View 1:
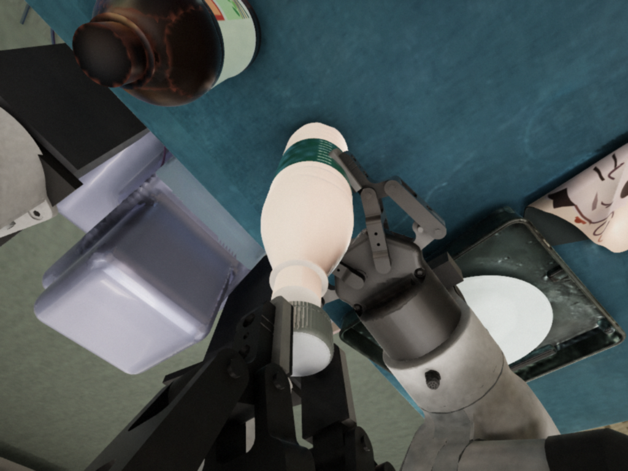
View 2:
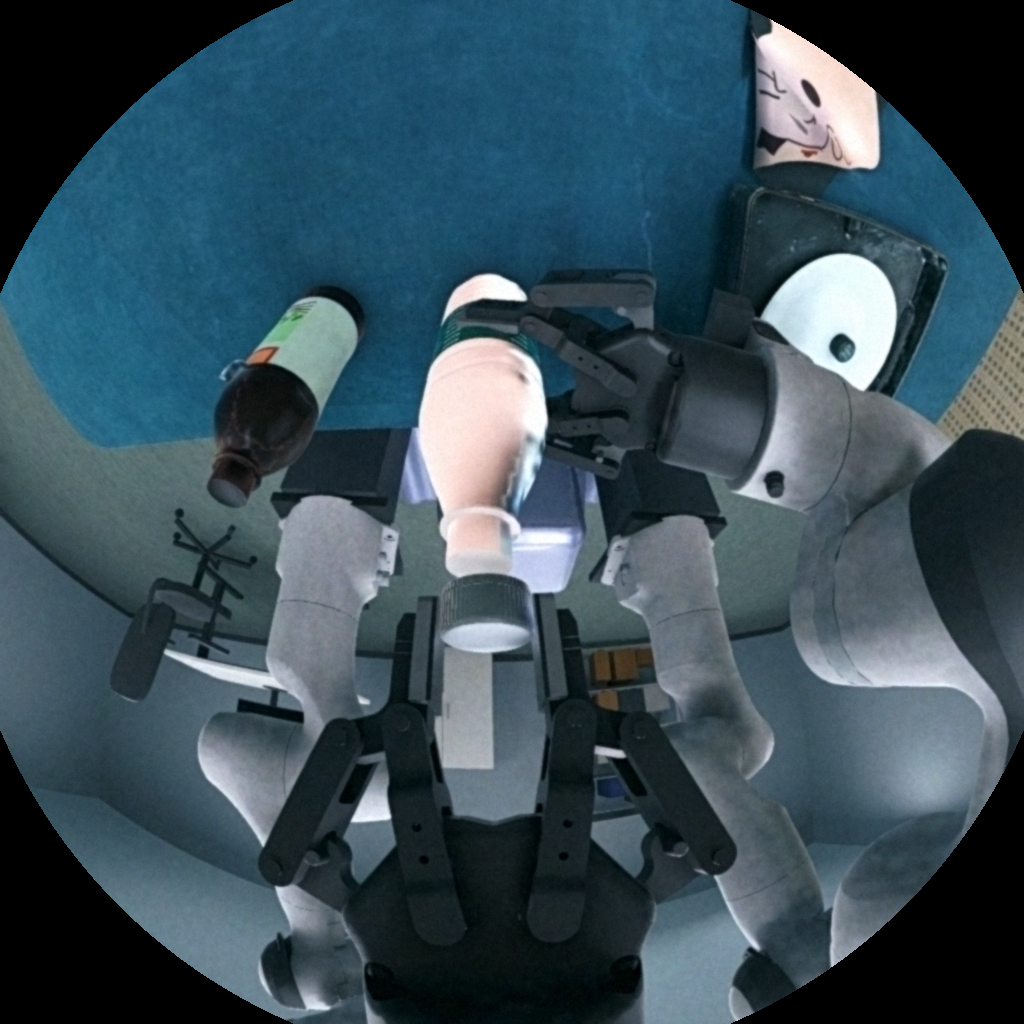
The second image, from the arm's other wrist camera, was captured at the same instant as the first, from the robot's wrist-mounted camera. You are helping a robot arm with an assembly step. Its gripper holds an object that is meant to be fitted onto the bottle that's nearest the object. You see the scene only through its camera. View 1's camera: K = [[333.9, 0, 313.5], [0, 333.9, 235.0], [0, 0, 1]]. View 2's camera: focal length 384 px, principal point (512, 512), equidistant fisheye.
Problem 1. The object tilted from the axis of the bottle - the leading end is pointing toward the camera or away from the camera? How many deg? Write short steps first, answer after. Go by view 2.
If it were straight, the object would be seen about 67° from end-on
It's seen about 64° from end-on
Its rear end leans 67 - 64 = 3° toward the camera, so its leading end points away from the camera
So: away, 3°
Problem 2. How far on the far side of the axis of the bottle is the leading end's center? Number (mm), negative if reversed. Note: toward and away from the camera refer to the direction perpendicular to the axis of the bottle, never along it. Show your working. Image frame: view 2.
View 2: leading end at (486, 594), bottle at (479, 566)
View 1: leading end at (297, 325), bottle at (295, 304)
Let g be the gap along the axis, d the offset away from view 2's camera, and s the offset to the right in view 2
s ≈ 2.8 mm
In view 2 it looks 10.0 mm out along the axis: 0.89 g + 0.46 d = 10.0
In view 1 it looks 2.4 mm across the axis (right is positive): -0.73 d + 0.69 s = 2.4
Solving: g = 11.6 mm, d = -0.6 mm
So: -0.6
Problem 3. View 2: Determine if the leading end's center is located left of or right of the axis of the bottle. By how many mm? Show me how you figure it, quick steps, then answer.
Leading end at (486, 594), bottle at (479, 566)
Gap along the axis ≈ 11.6 mm
Pushed straight on, it lands at (486, 565)
Its miss has a component of 7.5 px right
Scale that way ≈ 2.67 px/mm
Offset = 7.5 / 2.67 = 2.8 mm
So: right, 2.8 mm
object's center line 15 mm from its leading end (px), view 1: (296, 351)
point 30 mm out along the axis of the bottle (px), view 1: (288, 355)
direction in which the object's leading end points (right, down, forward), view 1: [0.01, -0.54, 0.84]
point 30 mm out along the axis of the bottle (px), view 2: (478, 644)
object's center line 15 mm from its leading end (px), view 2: (487, 633)
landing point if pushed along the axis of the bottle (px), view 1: (300, 307)
